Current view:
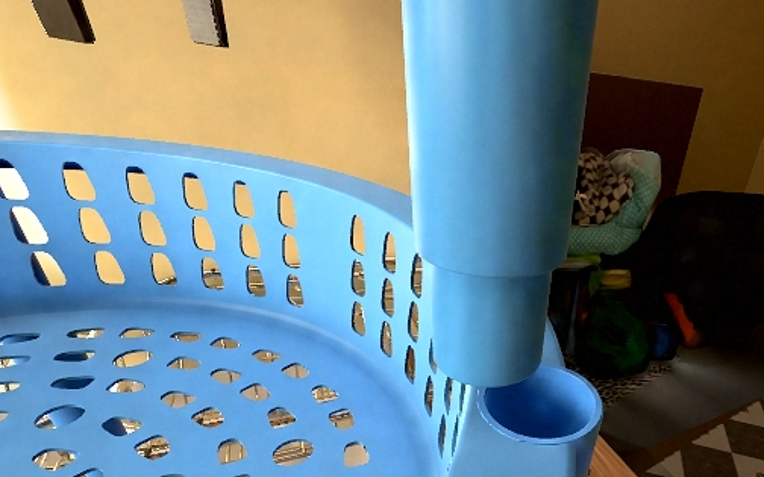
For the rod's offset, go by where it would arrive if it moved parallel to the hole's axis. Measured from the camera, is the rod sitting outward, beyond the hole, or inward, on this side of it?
Inward
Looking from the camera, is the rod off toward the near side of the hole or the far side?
Near side
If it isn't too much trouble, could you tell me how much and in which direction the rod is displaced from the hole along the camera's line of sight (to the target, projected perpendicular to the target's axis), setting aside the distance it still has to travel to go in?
2.1 mm toward the camera
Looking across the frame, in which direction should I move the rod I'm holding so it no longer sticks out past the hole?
To the right.
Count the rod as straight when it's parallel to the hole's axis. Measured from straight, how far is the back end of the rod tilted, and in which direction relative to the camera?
3°, away from the camera
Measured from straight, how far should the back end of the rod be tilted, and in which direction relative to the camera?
3°, toward the camera
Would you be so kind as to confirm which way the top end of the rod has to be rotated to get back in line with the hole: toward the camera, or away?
Toward
